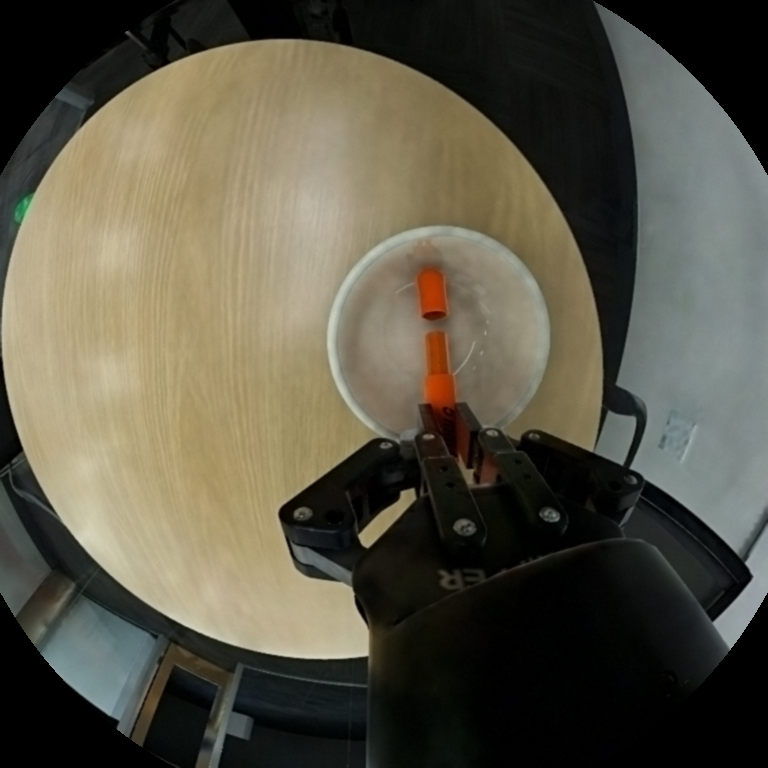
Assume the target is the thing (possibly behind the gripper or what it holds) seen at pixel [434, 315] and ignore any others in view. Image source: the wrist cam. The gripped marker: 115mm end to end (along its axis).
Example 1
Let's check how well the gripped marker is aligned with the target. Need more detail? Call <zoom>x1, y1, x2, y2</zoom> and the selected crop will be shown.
<zoom>350, 280, 480, 410</zoom>
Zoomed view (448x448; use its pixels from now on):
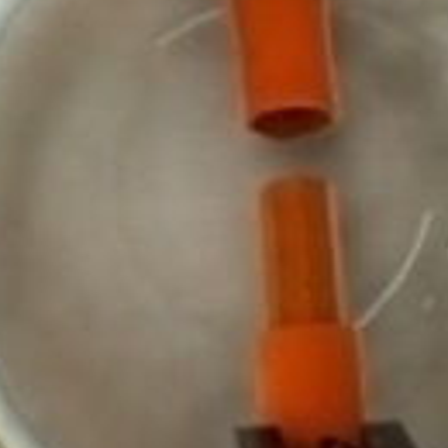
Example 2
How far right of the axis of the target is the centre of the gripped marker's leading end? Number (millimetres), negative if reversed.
-0.3
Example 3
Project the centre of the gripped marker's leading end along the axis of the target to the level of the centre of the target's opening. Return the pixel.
(290, 123)
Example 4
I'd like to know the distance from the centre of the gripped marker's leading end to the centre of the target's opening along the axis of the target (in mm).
13.0 mm
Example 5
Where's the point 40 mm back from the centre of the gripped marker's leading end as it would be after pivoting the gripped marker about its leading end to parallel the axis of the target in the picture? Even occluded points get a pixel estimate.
(315, 415)
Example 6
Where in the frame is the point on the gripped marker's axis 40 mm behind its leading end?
(313, 412)
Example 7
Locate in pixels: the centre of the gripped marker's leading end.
(296, 190)
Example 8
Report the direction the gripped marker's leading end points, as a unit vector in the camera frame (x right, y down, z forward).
[-0.02, -0.97, 0.24]
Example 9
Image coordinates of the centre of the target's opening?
(291, 122)
